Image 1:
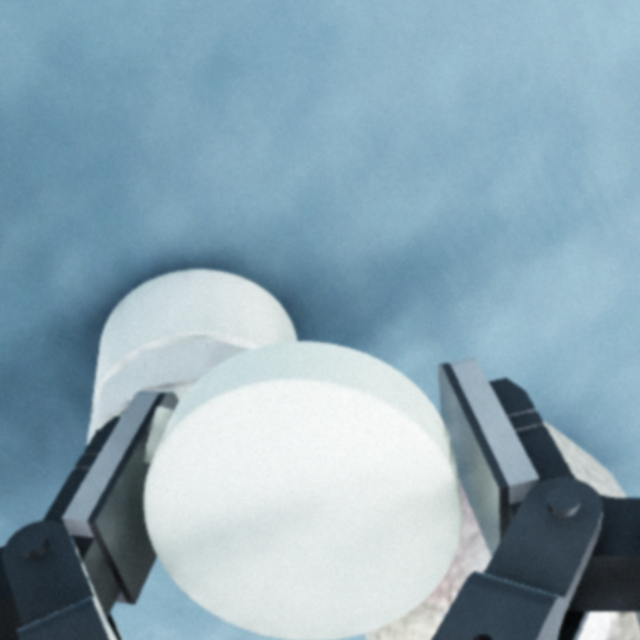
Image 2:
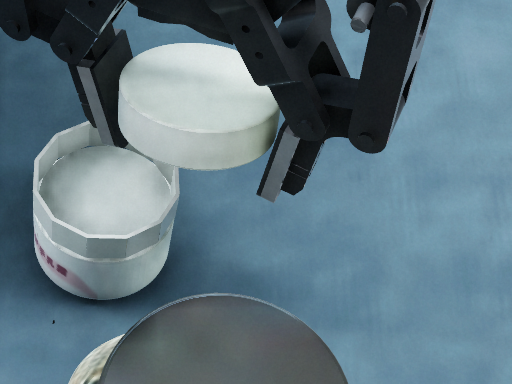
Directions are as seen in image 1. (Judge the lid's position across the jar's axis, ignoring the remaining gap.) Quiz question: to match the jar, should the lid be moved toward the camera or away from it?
Away from it
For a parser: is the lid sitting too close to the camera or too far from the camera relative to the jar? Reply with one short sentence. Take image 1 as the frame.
It is too close to the camera.
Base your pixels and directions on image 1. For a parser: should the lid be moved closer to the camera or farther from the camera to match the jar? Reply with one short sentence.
It should be moved farther from the camera.
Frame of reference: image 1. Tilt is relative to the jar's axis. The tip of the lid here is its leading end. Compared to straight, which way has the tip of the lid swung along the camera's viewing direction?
Away from the camera
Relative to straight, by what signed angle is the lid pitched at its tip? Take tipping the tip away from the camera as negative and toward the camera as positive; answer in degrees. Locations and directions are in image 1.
-13°
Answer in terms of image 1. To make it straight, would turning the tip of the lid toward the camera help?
Yes
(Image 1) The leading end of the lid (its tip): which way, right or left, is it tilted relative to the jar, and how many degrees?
Right, 10°
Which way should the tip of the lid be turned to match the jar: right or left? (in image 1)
Left
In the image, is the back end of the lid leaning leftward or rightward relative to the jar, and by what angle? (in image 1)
Leftward, 10°
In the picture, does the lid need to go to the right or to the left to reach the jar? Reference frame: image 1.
It needs to go to the left.
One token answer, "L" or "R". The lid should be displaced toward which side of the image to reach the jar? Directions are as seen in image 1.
L
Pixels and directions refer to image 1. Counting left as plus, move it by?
20.7 mm
